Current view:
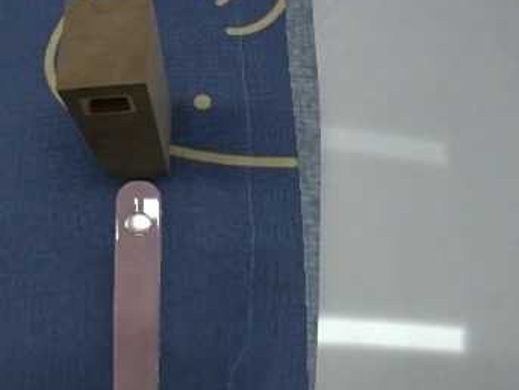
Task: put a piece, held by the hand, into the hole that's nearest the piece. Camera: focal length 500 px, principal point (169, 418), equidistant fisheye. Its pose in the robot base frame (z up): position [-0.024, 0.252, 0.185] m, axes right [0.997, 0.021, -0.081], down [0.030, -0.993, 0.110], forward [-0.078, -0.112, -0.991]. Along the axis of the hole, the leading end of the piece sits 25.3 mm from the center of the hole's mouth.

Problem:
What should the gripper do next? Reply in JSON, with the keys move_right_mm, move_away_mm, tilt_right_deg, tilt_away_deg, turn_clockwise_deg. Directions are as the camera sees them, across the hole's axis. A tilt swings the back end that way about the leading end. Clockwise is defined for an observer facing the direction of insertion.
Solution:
{"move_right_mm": -9.5, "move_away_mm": 3.3, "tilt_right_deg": -1, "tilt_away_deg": -7, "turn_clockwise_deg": -5}
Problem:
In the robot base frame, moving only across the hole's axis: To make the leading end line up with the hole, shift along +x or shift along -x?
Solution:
-x
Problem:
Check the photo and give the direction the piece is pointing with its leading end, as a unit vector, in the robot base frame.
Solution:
[0.01, 0.99, 0.12]
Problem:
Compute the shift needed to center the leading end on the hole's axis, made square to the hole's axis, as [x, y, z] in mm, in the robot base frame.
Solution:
[-9.9, 0.0, -1.5]
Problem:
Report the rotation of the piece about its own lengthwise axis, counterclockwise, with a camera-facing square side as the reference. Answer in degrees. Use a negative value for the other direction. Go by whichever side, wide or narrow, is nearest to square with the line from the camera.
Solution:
+3
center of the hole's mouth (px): (107, 105)
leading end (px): (139, 183)
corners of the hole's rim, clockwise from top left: (82, 100), (126, 96), (131, 111), (89, 114)
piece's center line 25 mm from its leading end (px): (137, 278)
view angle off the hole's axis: 61 deg
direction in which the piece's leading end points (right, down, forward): [0.02, -0.97, -0.23]
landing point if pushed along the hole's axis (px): (142, 100)
